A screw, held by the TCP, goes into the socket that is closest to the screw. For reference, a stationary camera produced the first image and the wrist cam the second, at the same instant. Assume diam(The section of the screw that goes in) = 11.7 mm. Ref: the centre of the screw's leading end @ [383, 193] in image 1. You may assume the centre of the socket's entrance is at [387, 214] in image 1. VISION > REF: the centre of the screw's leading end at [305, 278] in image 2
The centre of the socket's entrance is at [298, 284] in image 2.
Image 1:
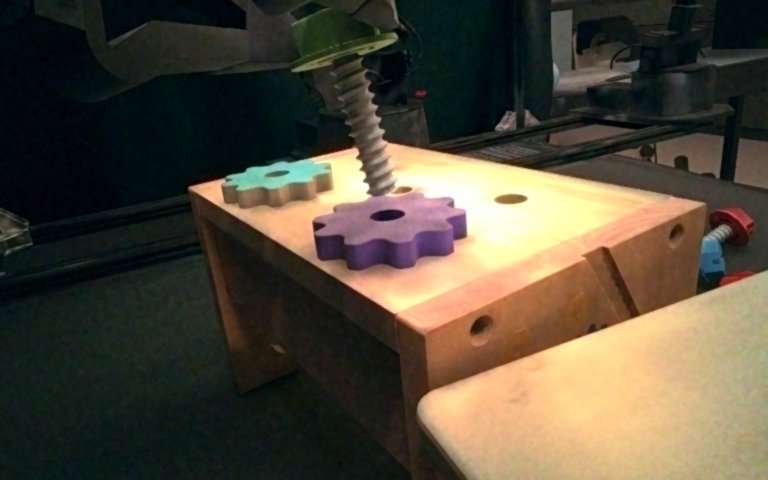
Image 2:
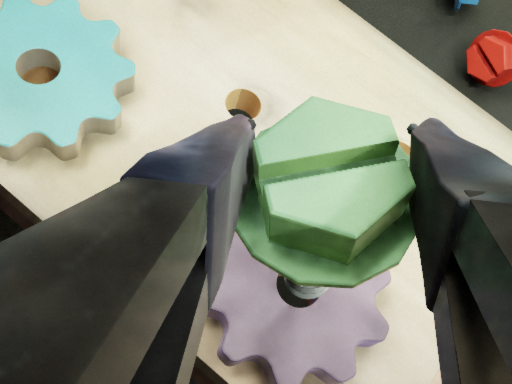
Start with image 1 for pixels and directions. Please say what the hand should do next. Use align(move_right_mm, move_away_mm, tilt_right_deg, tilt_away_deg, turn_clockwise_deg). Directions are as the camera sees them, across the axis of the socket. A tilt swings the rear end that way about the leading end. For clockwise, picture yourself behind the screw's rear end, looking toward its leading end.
align(0.6, 0.3, 10, -7, 0)
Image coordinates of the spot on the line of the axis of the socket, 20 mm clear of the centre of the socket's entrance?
[381, 157]
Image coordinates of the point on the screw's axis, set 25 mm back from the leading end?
[362, 120]
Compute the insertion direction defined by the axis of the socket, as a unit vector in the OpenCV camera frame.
[0.10, 0.93, 0.36]
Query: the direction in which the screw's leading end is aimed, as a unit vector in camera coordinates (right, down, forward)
[0.28, 0.93, 0.24]
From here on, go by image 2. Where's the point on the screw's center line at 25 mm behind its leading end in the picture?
[313, 239]
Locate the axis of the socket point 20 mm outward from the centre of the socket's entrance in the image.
[321, 262]
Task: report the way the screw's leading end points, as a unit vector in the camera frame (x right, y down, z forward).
[0.01, 0.46, 0.89]
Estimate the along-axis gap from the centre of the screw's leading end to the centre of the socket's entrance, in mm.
7.9 mm
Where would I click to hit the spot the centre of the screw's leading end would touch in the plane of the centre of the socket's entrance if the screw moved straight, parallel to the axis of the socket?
[297, 286]
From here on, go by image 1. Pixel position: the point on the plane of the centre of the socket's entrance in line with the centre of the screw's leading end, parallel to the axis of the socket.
[385, 215]
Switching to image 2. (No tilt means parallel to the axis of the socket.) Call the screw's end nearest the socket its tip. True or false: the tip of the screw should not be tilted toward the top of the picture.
False
